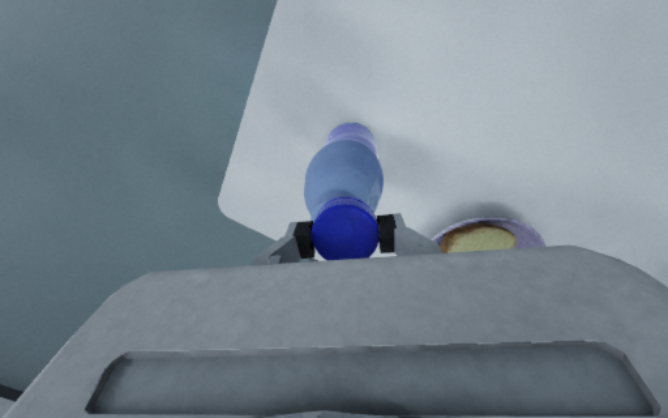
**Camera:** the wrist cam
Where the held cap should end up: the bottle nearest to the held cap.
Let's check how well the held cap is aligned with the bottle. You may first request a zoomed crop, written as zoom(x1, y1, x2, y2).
zoom(280, 140, 420, 280)
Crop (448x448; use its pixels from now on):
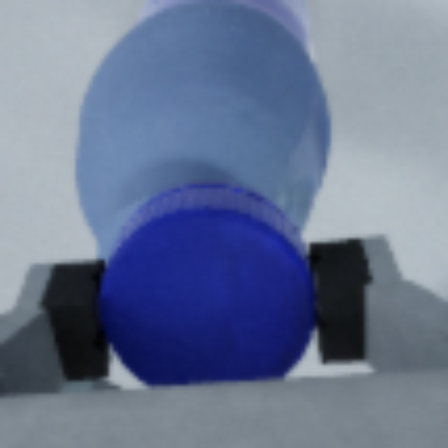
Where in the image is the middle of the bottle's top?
(177, 268)
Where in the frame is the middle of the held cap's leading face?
(209, 275)
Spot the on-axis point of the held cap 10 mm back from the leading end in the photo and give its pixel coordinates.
(207, 294)
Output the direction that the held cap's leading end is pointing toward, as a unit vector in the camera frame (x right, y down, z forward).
[0.08, -0.30, 0.95]
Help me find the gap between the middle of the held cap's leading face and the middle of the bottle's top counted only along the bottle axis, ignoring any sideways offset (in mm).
4.3 mm
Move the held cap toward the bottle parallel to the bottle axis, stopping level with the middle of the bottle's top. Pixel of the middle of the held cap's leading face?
(210, 264)
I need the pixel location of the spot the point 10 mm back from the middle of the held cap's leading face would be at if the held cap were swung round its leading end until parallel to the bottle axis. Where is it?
(206, 303)
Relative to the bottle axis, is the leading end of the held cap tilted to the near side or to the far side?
Far side
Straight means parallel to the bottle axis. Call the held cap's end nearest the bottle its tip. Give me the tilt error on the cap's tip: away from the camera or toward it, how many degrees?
Away from the camera, 11°
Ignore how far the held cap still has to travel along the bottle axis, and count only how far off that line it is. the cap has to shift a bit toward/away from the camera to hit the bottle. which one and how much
away, 2.1 mm
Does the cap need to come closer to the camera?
No.
